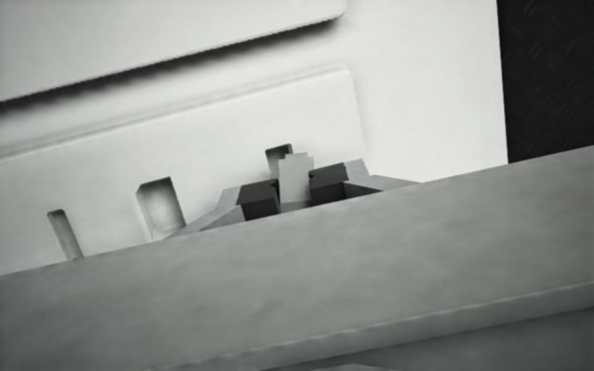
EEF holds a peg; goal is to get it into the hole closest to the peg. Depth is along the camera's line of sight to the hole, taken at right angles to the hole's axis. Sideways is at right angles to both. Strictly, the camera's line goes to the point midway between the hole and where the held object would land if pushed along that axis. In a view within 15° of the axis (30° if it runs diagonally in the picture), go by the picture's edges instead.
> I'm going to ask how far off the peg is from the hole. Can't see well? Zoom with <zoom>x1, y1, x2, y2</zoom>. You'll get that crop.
<zoom>220, 110, 360, 250</zoom>
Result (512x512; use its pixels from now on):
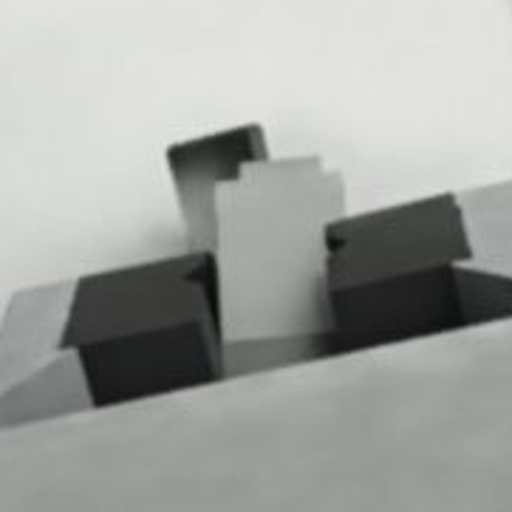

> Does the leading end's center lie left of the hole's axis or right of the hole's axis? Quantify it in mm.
3.0 mm right

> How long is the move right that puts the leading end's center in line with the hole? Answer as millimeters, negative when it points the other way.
-3.0

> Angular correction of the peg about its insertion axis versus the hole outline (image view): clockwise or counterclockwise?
counterclockwise

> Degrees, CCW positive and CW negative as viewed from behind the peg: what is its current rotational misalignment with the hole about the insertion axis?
-7°

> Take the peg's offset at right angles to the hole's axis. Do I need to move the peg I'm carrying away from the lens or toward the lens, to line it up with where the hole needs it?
I need to move it toward the lens.

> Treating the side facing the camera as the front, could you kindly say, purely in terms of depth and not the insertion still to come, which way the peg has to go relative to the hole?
Toward the front

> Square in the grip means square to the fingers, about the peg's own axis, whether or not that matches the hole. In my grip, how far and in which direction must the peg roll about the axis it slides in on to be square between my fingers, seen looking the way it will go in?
8° counterclockwise

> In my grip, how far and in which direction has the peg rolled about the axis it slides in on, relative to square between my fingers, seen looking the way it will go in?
8° clockwise

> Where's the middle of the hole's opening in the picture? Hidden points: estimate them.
(241, 254)

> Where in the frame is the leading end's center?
(291, 267)

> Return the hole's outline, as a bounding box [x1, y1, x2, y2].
[164, 122, 314, 379]

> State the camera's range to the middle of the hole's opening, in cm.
15.5 cm

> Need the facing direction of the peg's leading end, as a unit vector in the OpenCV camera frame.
[0.00, -0.35, 0.94]

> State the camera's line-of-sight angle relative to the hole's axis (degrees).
21

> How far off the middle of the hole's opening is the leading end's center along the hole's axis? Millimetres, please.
3.3 mm

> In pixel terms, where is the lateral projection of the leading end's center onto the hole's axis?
(248, 267)

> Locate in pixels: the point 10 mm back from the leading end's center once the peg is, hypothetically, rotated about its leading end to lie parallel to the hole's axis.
(317, 311)

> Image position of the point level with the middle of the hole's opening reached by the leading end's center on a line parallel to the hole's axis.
(283, 253)
